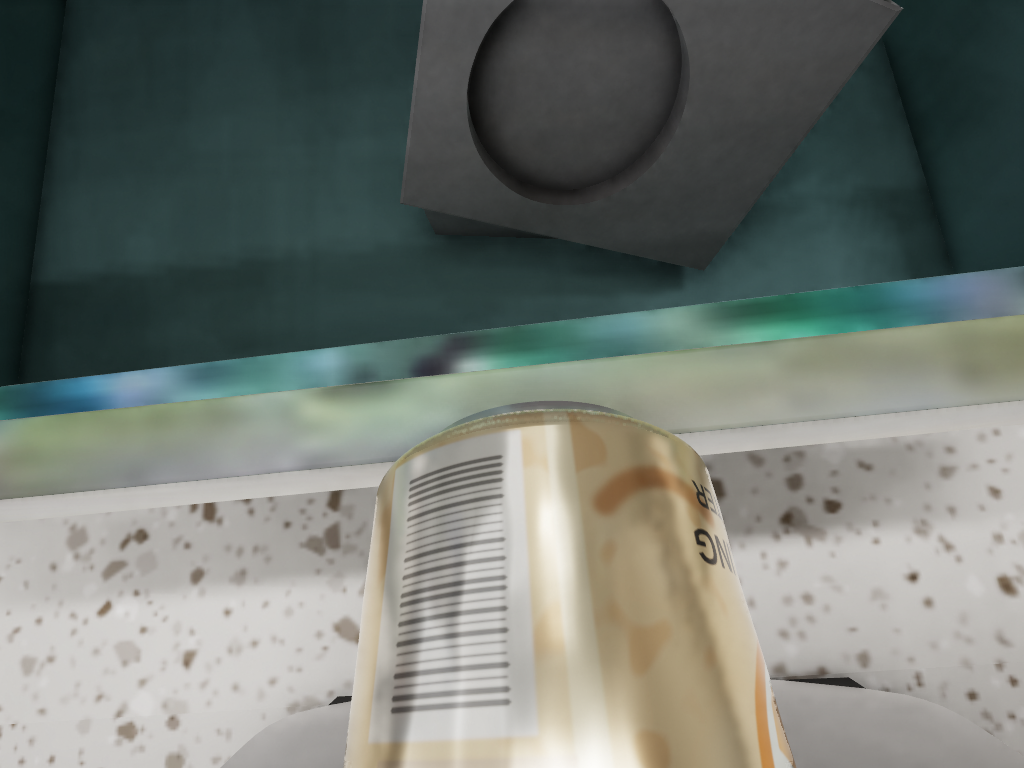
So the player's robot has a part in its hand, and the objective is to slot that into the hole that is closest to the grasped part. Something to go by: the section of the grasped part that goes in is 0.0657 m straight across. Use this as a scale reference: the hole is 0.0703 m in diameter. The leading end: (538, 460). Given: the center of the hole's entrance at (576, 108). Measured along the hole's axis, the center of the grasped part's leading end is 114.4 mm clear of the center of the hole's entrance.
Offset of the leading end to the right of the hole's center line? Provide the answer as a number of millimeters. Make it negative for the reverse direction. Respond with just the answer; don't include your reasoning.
-22.9

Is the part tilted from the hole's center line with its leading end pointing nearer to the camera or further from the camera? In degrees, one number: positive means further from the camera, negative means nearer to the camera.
-1

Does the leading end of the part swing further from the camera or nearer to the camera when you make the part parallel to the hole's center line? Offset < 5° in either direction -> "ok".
ok

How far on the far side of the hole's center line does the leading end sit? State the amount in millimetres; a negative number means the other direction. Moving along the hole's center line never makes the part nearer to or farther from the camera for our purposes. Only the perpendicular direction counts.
17.1

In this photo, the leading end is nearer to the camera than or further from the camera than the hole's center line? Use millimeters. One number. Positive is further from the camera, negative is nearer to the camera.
17.1

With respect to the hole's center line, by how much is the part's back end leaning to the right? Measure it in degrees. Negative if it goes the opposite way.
0

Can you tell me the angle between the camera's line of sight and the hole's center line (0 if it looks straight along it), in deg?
26°

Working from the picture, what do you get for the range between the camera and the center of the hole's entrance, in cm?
18.2 cm

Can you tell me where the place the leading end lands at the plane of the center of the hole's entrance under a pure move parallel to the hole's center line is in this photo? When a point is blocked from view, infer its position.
(516, 172)
